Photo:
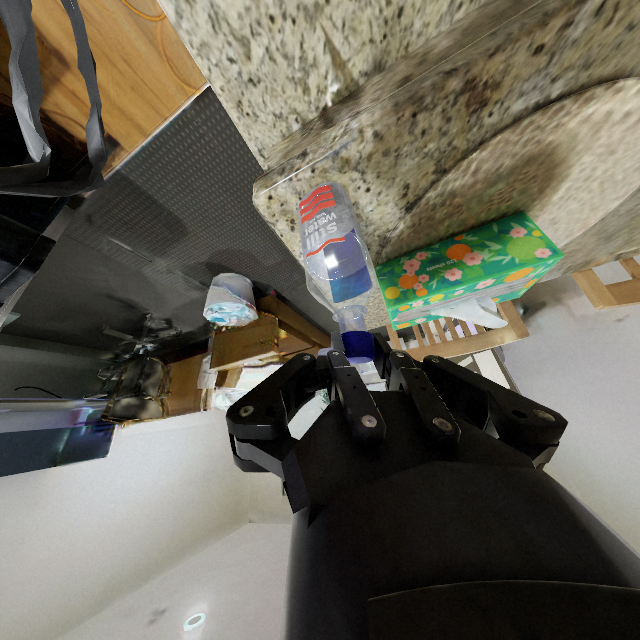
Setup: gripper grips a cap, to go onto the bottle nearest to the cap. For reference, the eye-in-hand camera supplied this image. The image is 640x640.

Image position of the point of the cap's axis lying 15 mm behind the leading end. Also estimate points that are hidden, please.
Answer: (356, 353)

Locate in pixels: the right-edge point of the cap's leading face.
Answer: (373, 335)

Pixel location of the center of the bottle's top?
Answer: (354, 333)

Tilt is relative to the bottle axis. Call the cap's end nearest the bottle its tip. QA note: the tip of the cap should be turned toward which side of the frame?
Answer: Left

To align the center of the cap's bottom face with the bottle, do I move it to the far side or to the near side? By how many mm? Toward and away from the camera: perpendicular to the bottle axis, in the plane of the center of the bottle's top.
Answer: Hard to tell from this view: probably between 7 mm to the near side and 4 mm to the far side. I'd look again from closer, or from another side.

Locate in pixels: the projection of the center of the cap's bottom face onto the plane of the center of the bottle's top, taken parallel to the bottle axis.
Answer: (354, 332)

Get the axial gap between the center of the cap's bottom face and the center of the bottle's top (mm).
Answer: 4 mm

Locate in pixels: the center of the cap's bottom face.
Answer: (355, 336)
